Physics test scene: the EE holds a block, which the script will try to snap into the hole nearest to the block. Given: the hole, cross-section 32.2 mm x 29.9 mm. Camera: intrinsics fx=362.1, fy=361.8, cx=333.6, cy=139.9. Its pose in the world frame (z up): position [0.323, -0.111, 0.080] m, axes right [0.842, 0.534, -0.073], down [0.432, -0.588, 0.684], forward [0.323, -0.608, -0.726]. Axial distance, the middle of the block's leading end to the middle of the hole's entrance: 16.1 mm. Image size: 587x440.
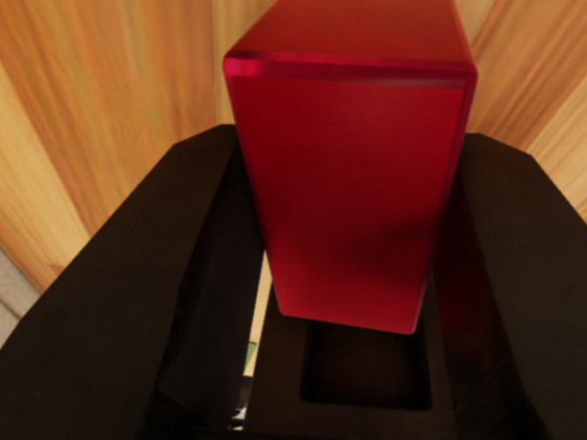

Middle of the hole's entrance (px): (365, 329)
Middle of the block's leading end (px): (353, 262)
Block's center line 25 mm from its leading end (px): (355, 191)
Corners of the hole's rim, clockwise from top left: (313, 266), (418, 271), (433, 411), (298, 401)
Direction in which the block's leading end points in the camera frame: [0.02, 0.78, 0.62]
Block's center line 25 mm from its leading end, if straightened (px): (354, 199)
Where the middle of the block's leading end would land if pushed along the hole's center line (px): (353, 292)

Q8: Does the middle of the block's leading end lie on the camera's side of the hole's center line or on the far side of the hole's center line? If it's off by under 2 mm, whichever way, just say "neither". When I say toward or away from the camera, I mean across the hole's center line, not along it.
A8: Far side

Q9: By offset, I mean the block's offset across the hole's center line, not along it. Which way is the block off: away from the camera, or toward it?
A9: away

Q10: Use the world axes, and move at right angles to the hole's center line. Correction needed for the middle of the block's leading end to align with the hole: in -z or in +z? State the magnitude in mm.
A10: 9 mm +z

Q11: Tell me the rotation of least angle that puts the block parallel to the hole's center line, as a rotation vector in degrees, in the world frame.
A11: [4, 3, 0]

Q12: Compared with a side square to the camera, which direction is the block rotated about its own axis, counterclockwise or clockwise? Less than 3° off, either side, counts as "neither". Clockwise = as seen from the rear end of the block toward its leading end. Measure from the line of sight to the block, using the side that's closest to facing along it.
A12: Clockwise

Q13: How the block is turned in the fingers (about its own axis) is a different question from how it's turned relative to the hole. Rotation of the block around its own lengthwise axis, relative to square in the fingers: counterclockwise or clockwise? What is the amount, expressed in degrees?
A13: 6° clockwise

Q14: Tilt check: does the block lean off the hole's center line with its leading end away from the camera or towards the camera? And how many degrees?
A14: 5° towards

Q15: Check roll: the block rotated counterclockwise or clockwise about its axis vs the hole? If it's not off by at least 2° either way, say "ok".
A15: Clockwise

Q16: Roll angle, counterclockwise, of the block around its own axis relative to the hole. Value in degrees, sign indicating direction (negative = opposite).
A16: -5

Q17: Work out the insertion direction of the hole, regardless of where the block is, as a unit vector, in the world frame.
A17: [0.56, -0.83, 0.00]

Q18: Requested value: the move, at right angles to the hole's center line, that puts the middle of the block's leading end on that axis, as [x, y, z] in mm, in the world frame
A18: [2.8, 1.9, 9.3]
